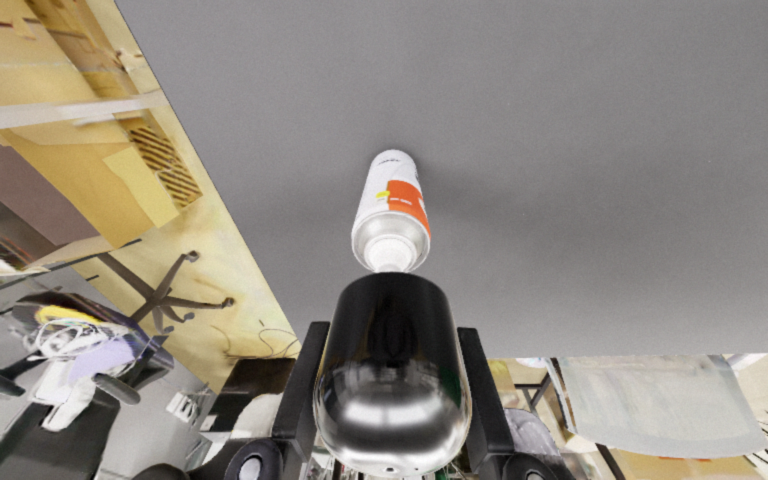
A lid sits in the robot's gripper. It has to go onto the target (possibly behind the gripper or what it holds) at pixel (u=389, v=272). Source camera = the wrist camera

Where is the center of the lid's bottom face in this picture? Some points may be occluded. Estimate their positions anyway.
[392, 313]

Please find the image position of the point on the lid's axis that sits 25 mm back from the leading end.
[391, 368]

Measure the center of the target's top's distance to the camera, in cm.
13.1 cm

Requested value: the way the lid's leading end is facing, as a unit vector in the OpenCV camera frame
[0.05, -0.57, 0.82]

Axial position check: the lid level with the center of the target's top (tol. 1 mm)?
no

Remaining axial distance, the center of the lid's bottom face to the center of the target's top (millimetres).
27 mm

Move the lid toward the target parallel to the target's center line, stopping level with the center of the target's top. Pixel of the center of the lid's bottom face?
[393, 273]

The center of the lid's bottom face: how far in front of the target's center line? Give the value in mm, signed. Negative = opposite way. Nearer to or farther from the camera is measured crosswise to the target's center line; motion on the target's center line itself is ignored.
-1

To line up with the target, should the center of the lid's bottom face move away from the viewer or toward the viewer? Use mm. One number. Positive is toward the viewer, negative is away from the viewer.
1

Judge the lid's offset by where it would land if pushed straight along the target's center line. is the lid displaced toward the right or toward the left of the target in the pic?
toward the right

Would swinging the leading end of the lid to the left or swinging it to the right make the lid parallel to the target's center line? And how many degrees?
0°
